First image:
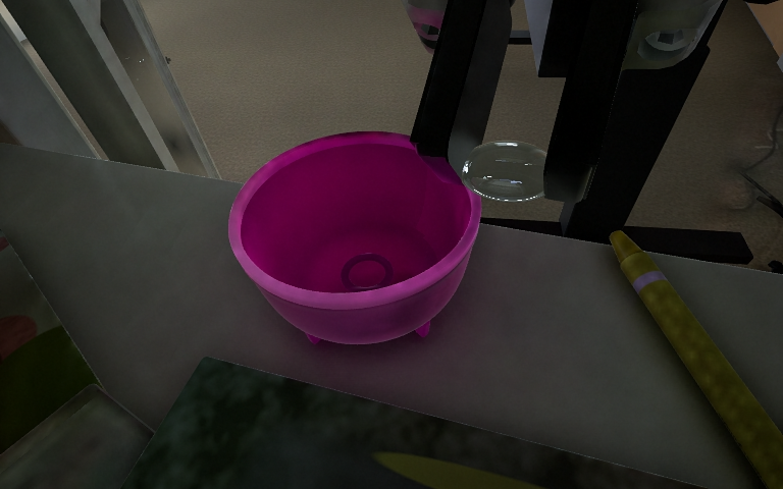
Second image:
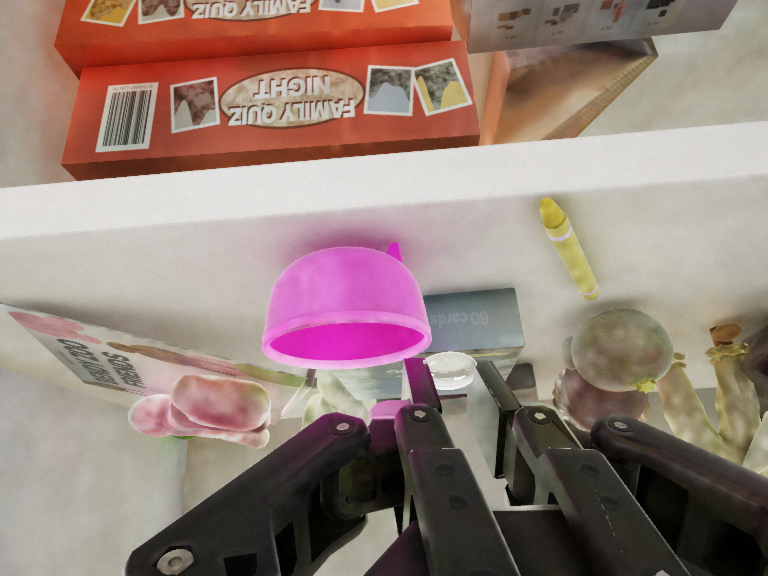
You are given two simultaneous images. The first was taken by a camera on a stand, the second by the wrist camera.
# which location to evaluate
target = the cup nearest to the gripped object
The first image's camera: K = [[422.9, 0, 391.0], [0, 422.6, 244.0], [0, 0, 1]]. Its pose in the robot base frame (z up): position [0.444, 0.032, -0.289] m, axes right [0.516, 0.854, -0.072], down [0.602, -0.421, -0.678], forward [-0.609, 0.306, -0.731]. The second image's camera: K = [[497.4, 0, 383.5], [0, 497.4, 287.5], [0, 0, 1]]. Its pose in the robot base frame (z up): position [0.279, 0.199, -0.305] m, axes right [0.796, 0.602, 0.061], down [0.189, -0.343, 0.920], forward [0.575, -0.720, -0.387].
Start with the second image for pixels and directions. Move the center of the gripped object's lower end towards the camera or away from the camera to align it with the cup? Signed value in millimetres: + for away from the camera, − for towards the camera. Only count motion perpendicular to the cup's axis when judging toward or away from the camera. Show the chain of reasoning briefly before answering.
The second image: leading end at (447, 362), cup at (348, 348)
The first image: leading end at (506, 185), cup at (354, 198)
Let g be the gap along the axis, d the offset away from the second image's camera, and s the offset to the right in the second image
s ≈ 33.6 mm
In the second image it looks 6.2 mm out along the axis: 0.96 g + 0.28 d - 0.03 s = 6.2
In the first image it looks -2.5 mm out along the axis: 0.76 g - 0.56 d - 0.32 s = -2.5
Solving: g = 8.5 mm, d = -3.3 mm
Answer: 3.3

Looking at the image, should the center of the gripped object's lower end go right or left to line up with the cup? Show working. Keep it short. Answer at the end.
Leading end at (447, 362), cup at (348, 348)
Gap along the axis ≈ 8.3 mm
Pushed straight in, it lands at (444, 338)
Its miss has a component of 97.0 px right
Scale that way ≈ 2.89 px/mm
Offset = 97.0 / 2.89 = 33.6 mm
Answer: Left

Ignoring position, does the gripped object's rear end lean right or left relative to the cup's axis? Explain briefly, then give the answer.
Leading end at (447, 362)
10 mm back along its center line: (450, 389)
If it were straight, that would be at (450, 392)
The difference has a component of 1.0 px left
At about 3.07 px/mm, that's 1.0 / 3.07 = 0.3 mm
Its rear end leans asin(0.3 / 10) = 2° that way, so its leading end points right
Answer: Left

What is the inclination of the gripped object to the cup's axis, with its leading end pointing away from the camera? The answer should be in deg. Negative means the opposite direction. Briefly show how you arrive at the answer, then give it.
If it were straight, the gripped object would be seen about 76° from end-on
It's seen about 63° from end-on
Its rear end leans 76 - 63 = 13° towards the camera, so its leading end points away from the camera
Answer: 13
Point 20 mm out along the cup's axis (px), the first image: (341, 123)
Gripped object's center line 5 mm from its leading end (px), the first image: (509, 162)
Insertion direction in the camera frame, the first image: [0.07, 0.68, 0.73]
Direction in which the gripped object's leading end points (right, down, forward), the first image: [0.02, 0.83, 0.56]
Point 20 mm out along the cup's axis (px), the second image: (350, 405)
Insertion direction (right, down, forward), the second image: [-0.06, -0.92, 0.39]
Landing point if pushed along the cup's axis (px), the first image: (501, 215)

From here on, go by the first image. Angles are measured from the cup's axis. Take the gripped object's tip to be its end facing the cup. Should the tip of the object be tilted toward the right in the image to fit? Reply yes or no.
yes

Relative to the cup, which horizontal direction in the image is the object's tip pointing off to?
Left

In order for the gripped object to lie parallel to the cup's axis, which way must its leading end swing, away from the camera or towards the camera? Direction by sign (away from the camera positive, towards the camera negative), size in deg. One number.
13

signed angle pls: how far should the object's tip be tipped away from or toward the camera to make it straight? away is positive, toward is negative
+13°

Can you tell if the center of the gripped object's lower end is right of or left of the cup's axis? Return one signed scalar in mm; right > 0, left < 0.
33.0
